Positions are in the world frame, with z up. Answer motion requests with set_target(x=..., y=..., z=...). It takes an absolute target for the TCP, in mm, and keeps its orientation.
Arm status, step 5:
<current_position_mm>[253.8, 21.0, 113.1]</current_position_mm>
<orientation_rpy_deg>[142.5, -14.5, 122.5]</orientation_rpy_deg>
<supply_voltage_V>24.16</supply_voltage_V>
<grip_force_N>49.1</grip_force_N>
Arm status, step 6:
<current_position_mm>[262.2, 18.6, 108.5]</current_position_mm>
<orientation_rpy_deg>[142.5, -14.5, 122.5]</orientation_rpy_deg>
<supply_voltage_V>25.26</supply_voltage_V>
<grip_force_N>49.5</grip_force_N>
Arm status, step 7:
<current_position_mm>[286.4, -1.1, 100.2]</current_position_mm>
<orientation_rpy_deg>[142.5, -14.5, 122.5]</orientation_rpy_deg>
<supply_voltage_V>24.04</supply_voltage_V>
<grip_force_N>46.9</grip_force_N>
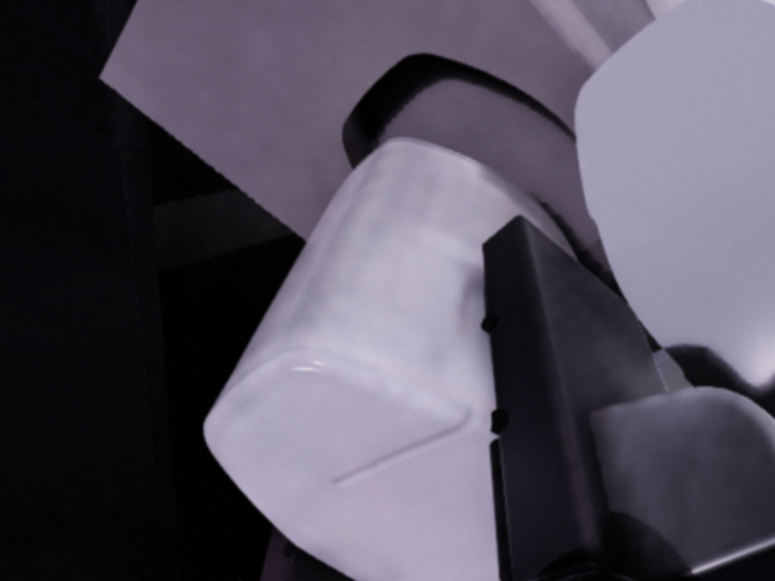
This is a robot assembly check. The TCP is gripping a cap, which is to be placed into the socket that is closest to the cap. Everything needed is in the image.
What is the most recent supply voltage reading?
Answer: 24.04 V
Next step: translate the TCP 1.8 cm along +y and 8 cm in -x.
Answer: set_target(x=206.4, y=16.9, z=100.2)
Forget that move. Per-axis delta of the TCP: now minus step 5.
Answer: [32.6, -22.1, -12.9]
